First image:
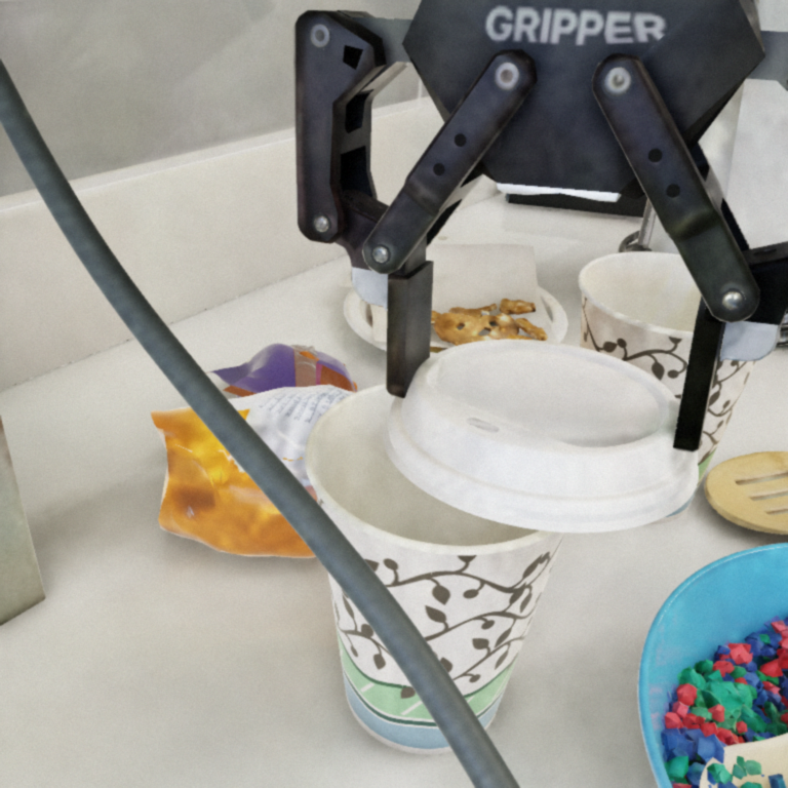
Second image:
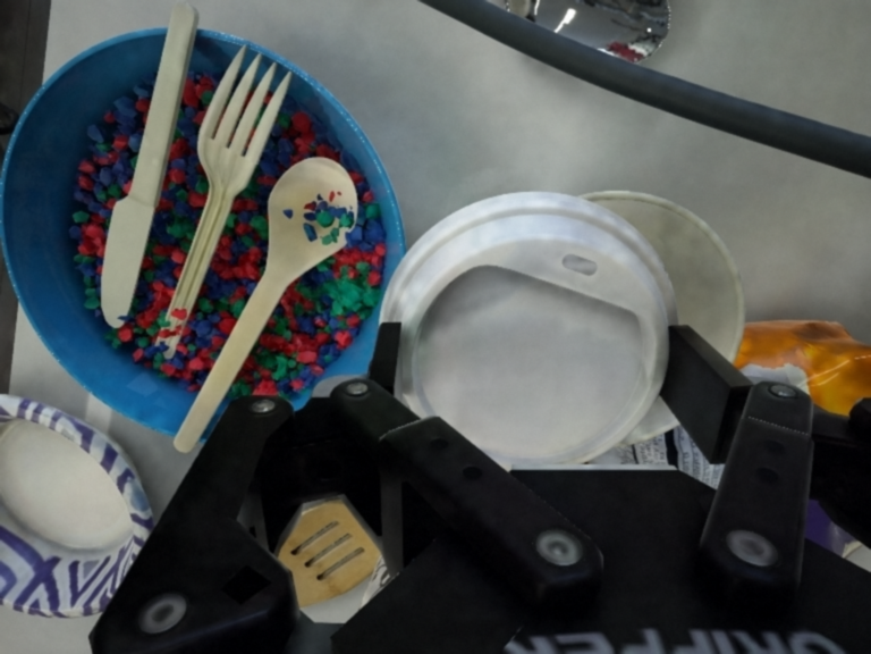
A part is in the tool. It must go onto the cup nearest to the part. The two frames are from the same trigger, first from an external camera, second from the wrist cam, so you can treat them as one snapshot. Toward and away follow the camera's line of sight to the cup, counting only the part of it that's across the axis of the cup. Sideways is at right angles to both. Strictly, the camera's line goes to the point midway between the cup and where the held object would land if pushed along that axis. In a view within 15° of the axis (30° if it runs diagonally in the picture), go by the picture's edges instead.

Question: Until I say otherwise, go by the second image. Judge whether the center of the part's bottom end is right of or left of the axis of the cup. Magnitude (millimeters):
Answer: left, 24.0 mm

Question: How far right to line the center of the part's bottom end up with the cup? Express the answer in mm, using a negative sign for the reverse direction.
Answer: 24.0

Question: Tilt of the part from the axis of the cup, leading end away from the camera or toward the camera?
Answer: toward

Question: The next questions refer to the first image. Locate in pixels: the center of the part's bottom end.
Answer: (537, 441)

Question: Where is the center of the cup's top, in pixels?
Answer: (447, 451)

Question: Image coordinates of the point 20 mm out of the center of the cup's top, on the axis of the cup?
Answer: (453, 397)

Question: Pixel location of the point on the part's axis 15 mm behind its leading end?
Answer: (544, 395)

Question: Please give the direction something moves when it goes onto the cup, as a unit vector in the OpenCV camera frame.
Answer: [-0.05, 0.84, 0.54]

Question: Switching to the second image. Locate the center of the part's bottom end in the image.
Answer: (525, 340)

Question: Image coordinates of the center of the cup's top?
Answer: (604, 329)

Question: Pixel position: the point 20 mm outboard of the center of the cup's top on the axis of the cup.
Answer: (619, 350)

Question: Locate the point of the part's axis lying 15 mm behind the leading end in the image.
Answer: (531, 362)

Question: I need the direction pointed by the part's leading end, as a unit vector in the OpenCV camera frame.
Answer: [0.04, -0.40, 0.92]

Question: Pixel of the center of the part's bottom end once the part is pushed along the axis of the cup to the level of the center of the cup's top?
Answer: (522, 329)

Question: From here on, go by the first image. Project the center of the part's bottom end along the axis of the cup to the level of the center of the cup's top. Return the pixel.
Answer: (531, 473)

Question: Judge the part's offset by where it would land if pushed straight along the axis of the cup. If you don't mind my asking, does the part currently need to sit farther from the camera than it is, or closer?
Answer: farther

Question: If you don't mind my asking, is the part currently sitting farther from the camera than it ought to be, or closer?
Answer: closer
